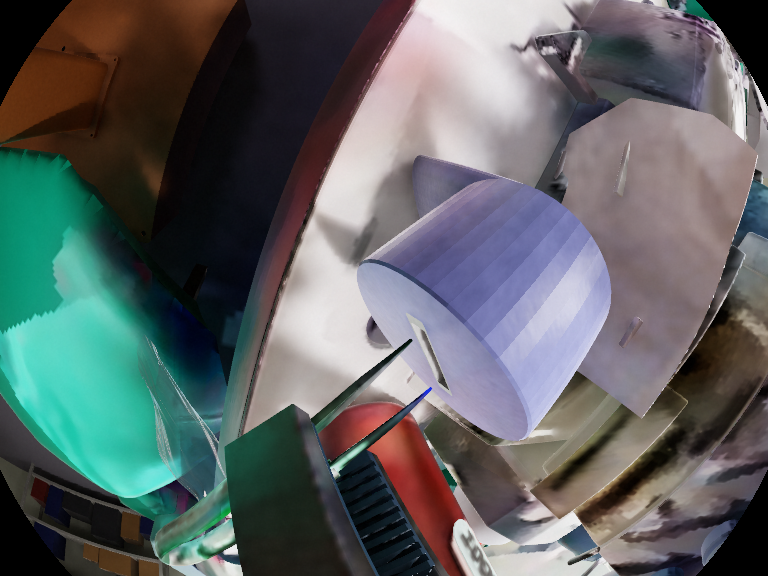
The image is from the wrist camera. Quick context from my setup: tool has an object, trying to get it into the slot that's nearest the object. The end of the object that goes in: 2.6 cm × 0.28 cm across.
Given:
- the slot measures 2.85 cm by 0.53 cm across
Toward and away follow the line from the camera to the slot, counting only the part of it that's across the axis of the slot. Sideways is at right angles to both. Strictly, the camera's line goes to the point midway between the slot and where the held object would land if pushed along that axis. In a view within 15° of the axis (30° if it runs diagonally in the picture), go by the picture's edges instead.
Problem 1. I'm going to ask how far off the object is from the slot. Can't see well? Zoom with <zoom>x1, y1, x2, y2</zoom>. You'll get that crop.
<zoom>140, 196, 520, 576</zoom>
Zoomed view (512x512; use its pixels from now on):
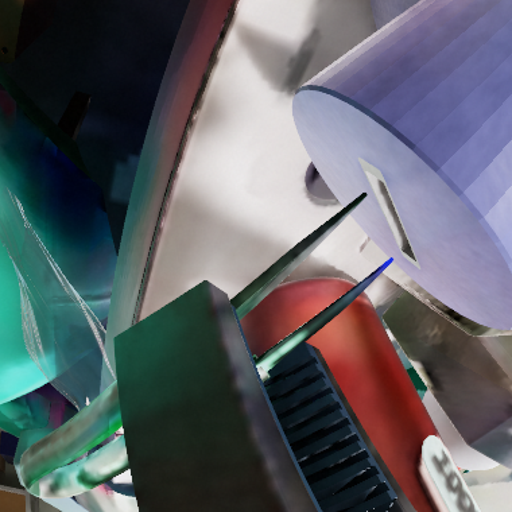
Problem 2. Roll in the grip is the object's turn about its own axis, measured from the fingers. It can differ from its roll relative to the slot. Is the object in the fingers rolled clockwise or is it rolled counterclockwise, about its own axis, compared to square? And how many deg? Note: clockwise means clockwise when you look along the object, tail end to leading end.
clockwise, 1 degree
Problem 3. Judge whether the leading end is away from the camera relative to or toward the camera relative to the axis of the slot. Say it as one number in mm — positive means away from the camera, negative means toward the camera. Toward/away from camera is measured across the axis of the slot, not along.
+4.6
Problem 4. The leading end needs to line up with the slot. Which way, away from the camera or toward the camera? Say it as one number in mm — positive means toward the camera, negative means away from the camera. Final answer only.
+4.6
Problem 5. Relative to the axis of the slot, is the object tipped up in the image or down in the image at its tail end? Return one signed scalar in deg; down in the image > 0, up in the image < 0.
0
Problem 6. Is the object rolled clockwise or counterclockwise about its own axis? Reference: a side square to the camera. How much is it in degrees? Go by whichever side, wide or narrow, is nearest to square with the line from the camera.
counterclockwise, 34 degrees
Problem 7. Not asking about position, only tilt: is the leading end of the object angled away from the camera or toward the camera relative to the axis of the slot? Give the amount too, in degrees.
toward, 1 degree
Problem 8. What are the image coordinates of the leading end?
[383, 227]
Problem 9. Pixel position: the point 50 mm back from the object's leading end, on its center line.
[202, 378]
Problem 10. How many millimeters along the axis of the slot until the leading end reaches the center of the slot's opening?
1.3 mm
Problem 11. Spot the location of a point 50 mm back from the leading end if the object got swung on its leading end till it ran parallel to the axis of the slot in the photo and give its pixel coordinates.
[200, 378]
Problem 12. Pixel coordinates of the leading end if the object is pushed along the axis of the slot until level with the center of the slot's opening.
[387, 223]
